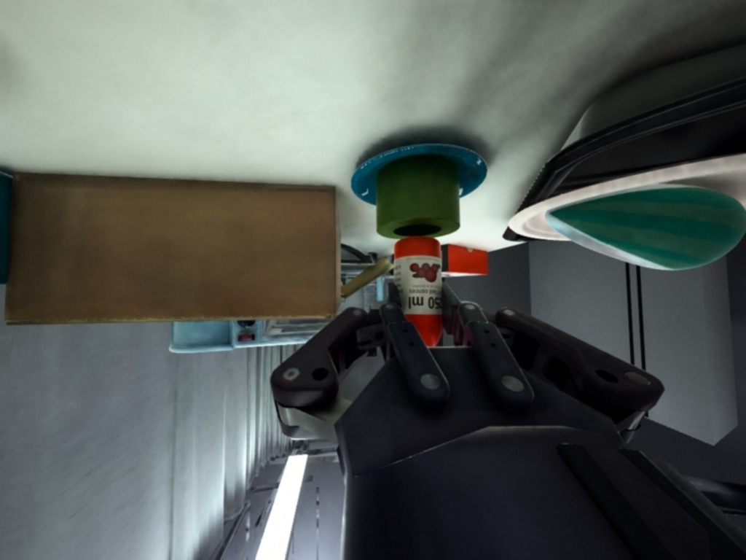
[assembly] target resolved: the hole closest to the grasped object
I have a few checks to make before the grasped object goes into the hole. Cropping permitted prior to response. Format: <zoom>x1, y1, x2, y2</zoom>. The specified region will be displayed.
<zoom>310, 180, 480, 350</zoom>
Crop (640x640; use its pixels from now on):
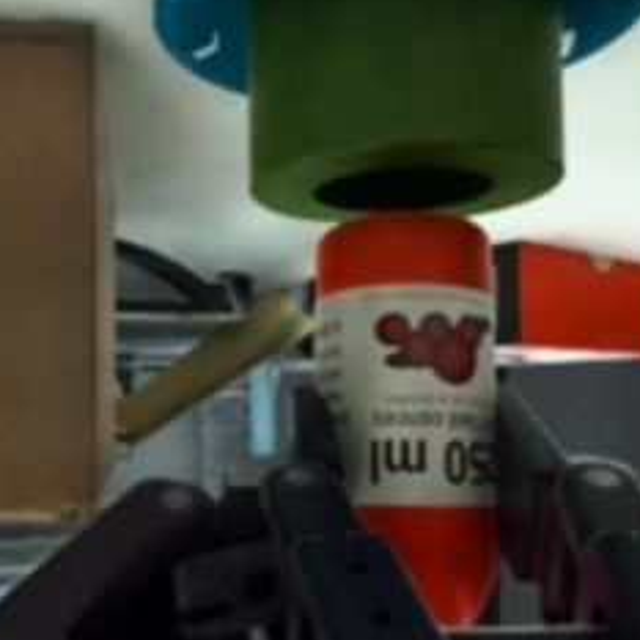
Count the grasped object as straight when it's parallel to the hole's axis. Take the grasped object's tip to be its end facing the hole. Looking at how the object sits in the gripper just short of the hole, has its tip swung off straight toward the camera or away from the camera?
Its tip has swung 6° away from the camera.
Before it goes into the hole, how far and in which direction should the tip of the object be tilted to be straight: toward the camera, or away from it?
6° toward the camera
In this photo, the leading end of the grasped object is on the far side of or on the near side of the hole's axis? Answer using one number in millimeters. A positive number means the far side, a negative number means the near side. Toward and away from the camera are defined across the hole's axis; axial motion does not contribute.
-2.5
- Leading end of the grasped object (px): (401, 232)
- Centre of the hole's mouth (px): (401, 191)
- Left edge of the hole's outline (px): (312, 197)
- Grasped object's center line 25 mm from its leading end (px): (402, 357)
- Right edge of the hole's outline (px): (495, 186)
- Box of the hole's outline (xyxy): [312, 166, 494, 212]
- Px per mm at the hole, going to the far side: 1.2
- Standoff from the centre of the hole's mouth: 8.7 mm
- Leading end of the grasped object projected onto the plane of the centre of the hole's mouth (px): (401, 188)
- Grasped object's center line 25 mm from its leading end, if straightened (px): (403, 359)
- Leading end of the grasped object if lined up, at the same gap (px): (402, 234)
